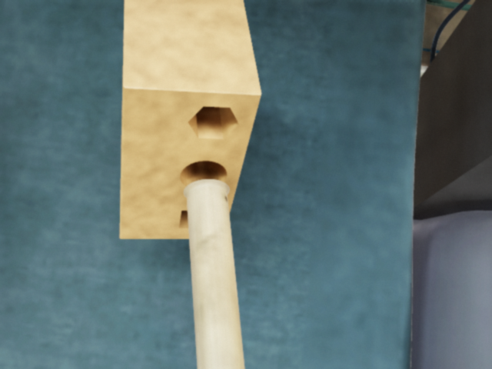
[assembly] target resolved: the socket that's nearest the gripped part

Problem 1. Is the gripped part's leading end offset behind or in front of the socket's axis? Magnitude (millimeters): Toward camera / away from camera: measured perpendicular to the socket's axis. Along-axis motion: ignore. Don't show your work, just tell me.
behind, 0.2 mm
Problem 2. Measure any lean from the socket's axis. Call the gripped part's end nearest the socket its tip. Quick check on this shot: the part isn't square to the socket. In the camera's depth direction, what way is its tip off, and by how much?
Toward the camera, 7°
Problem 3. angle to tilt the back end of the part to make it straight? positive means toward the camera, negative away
+7°
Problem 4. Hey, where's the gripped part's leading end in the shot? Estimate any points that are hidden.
(206, 191)
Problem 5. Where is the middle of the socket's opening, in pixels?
(203, 176)
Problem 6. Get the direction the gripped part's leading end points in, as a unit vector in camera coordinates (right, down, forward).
[-0.10, -0.85, 0.52]
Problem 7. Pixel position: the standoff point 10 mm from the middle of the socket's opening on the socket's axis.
(205, 197)
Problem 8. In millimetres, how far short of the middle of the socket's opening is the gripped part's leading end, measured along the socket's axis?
7.1 mm
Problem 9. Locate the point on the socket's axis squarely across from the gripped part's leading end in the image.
(205, 191)
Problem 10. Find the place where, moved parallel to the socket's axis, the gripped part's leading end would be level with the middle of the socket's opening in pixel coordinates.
(205, 176)
